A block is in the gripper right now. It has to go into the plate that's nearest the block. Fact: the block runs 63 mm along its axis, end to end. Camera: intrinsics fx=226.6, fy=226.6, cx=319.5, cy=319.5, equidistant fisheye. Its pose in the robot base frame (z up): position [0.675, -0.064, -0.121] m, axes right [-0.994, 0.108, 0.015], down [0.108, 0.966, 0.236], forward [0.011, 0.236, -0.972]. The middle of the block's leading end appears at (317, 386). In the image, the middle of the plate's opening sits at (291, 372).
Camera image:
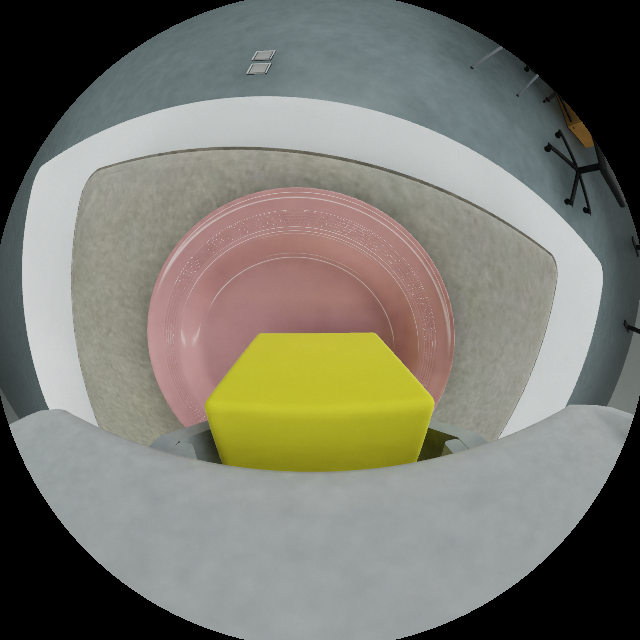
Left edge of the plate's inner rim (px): (150, 347)
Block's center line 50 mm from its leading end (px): (319, 456)
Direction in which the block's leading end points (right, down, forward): [-0.03, -0.22, 0.97]
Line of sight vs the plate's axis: 27.5°
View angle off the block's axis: 29.8°
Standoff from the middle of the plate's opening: 9.5 mm
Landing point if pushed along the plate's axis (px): (317, 378)
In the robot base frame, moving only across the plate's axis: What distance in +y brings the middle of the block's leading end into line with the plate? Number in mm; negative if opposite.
-5.3
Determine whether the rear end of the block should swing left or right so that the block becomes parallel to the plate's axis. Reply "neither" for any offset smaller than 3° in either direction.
neither
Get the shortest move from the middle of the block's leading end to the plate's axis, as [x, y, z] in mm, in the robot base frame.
[13.8, -5.3, 0.0]
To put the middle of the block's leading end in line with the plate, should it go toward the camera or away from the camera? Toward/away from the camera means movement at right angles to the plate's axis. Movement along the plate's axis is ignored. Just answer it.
Toward
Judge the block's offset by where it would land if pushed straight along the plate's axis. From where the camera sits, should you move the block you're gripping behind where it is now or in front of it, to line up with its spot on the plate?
In front
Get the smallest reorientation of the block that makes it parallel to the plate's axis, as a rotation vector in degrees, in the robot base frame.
[-1, 1, 0]
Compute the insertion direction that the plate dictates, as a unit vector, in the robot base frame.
[0.00, 0.00, -1.00]
